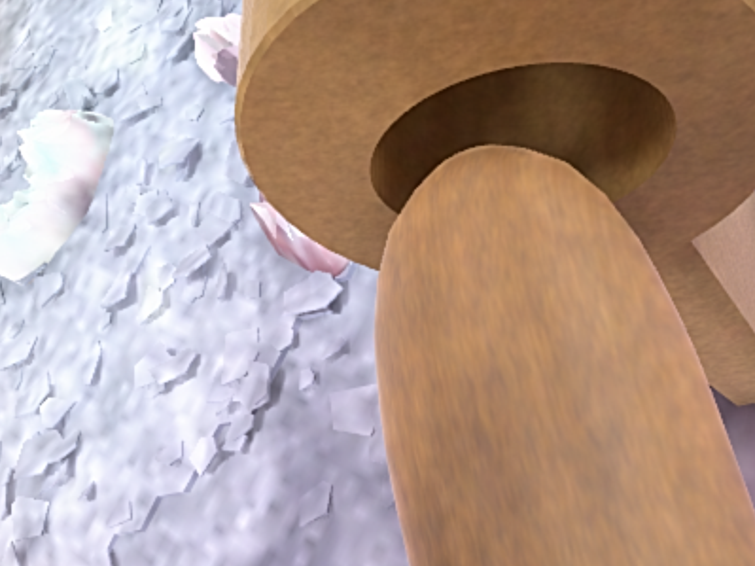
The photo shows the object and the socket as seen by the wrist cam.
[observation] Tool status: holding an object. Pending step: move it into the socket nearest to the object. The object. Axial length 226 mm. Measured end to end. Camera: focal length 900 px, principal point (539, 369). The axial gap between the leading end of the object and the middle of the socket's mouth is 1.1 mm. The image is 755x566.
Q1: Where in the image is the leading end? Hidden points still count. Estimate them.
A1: (469, 164)
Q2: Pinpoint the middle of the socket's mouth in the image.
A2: (520, 159)
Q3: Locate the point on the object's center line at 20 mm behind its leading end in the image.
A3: (523, 348)
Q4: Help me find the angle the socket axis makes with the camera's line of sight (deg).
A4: 54
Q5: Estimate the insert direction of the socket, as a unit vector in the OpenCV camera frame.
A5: [-0.07, -0.92, 0.39]
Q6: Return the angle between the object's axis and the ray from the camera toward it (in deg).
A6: 57
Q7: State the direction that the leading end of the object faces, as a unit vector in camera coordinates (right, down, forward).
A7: [-0.27, -0.90, 0.34]
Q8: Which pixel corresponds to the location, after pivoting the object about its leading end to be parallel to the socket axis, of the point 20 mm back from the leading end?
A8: (479, 351)
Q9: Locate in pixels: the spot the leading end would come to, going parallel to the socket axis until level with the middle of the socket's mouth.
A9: (468, 155)
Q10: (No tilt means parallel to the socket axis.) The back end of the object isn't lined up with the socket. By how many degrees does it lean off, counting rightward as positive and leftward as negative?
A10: +11°
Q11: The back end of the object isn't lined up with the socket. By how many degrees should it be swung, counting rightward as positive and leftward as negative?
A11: -11°
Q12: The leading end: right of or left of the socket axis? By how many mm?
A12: 5.1 mm left
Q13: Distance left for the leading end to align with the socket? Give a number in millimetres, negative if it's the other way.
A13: -5.1
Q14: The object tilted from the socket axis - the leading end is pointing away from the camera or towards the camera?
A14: towards
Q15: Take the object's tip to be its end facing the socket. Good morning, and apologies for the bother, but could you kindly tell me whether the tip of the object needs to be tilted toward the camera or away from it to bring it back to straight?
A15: Away
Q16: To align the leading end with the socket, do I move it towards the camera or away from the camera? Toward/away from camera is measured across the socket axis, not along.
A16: away
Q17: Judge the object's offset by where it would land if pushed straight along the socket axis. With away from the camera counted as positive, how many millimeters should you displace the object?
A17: 1.2 mm
